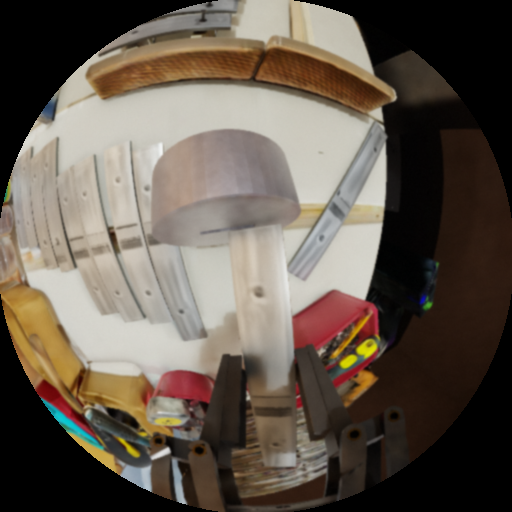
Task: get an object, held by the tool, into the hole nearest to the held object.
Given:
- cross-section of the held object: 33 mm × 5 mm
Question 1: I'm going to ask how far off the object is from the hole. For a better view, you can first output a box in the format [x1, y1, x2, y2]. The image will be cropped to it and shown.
[110, 160, 370, 420]
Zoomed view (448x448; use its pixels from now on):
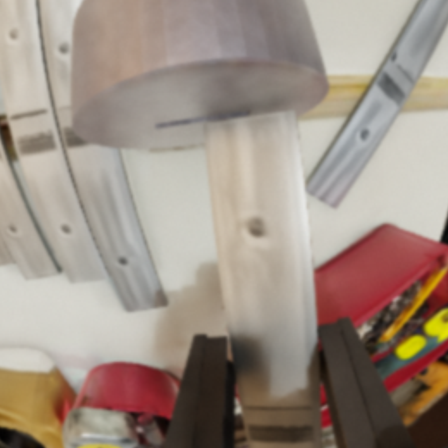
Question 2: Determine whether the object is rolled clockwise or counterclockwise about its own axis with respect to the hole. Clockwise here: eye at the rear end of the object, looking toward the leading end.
Counterclockwise
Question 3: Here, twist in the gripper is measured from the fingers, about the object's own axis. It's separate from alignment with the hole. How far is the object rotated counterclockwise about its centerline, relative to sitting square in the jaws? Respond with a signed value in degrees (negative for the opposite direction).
10
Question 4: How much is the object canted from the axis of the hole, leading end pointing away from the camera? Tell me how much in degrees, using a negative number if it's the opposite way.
-2
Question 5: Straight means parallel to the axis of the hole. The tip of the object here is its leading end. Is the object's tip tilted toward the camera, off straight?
Yes.
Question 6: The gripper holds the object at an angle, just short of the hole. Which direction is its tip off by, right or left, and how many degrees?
Right, 4 degrees
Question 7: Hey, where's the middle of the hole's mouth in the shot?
(202, 119)
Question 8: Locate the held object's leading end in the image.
(249, 118)
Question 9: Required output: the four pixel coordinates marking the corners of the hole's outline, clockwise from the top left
(153, 124), (251, 110), (248, 115), (155, 128)
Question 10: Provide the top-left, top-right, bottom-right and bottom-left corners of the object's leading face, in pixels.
(202, 124), (295, 109), (296, 113), (206, 126)
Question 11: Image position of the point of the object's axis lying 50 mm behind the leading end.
(264, 261)
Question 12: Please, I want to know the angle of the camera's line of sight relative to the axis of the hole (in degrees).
74°
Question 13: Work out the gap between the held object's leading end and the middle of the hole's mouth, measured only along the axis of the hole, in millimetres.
2.9 mm
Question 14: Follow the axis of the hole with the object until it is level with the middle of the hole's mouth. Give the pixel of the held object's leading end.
(247, 110)
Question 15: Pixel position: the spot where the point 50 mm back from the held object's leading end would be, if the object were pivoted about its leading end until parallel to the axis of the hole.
(275, 260)
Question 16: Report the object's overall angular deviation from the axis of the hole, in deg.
4°
